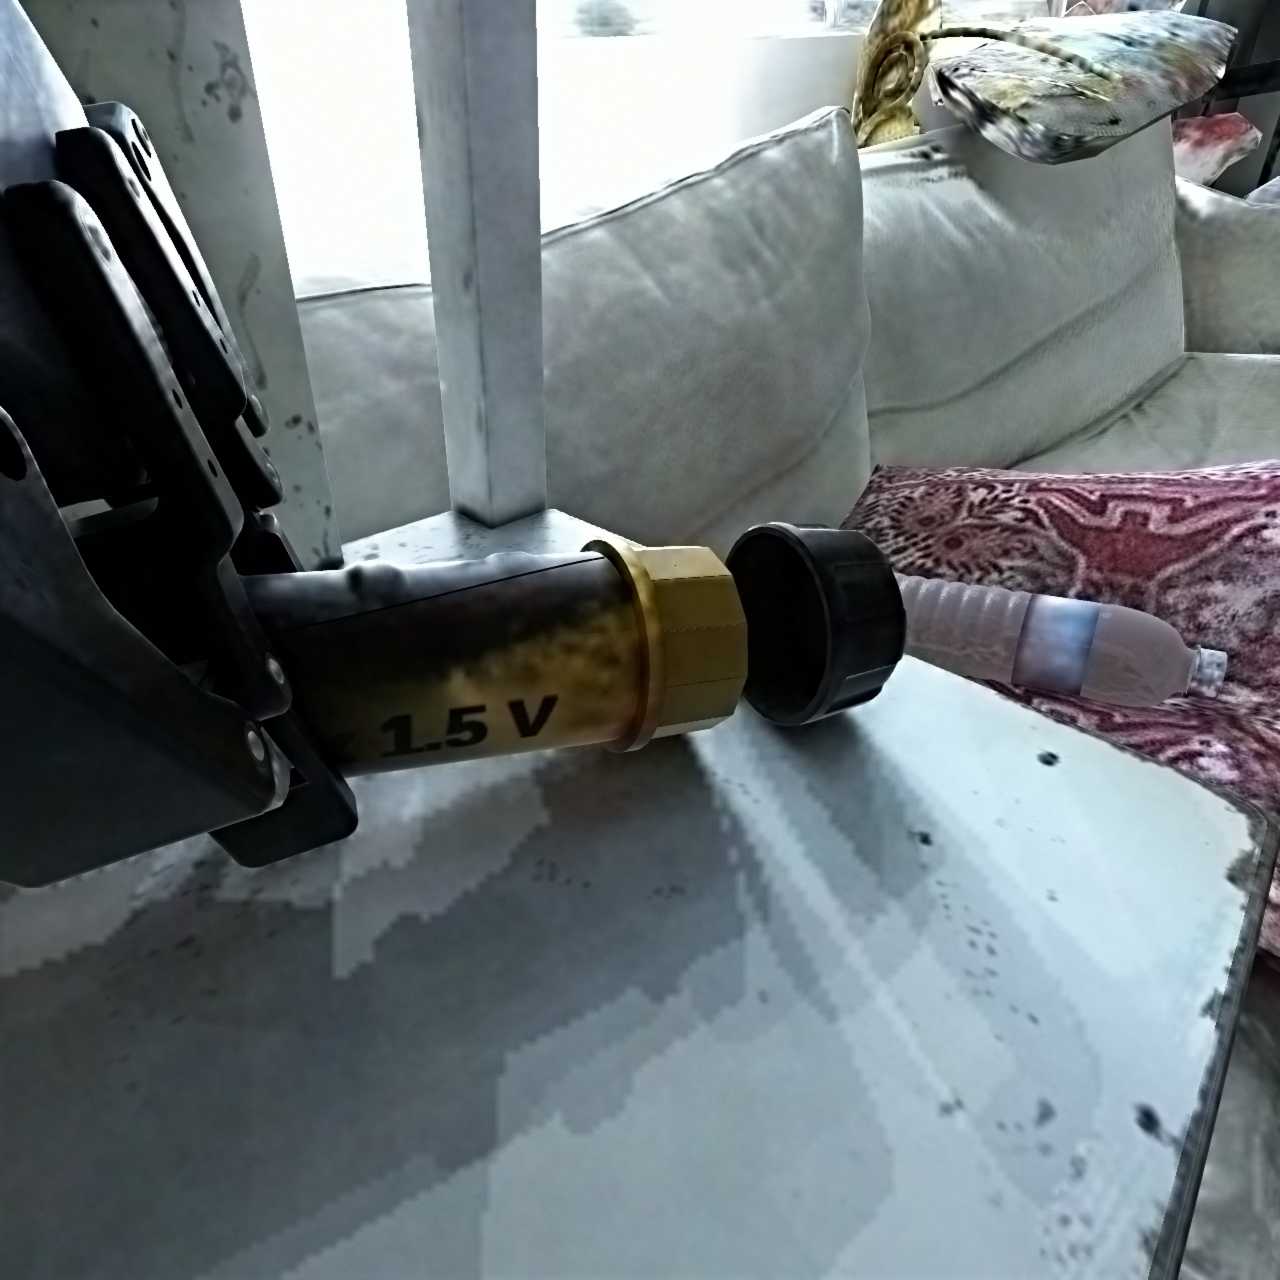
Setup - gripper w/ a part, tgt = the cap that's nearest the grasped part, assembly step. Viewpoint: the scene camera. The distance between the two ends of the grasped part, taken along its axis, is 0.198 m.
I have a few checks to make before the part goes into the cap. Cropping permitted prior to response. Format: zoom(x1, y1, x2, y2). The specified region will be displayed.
zoom(170, 210, 940, 980)
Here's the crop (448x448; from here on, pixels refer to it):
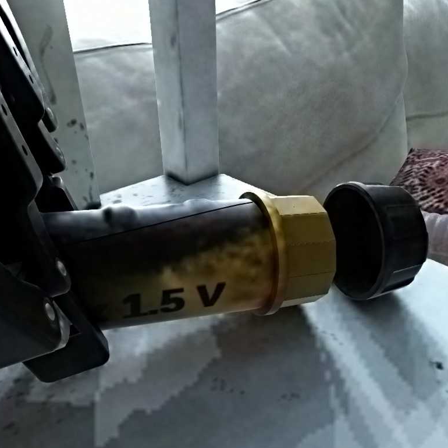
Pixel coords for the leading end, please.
[306, 248]
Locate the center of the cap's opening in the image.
[348, 242]
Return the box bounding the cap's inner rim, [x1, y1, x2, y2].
[320, 187, 382, 295]
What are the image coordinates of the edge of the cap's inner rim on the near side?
[381, 236]
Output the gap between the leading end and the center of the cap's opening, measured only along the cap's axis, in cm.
1.90 cm
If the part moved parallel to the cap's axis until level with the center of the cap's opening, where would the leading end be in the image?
[344, 242]
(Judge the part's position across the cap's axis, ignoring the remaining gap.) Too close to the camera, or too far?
Too far.
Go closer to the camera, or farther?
Closer.
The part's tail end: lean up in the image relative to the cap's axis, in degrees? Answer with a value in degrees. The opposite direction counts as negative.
2.2
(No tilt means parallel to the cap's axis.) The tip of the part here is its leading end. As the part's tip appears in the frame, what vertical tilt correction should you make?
Tip tilted up
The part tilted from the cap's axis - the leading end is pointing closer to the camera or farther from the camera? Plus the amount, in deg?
farther, 2.2 degrees
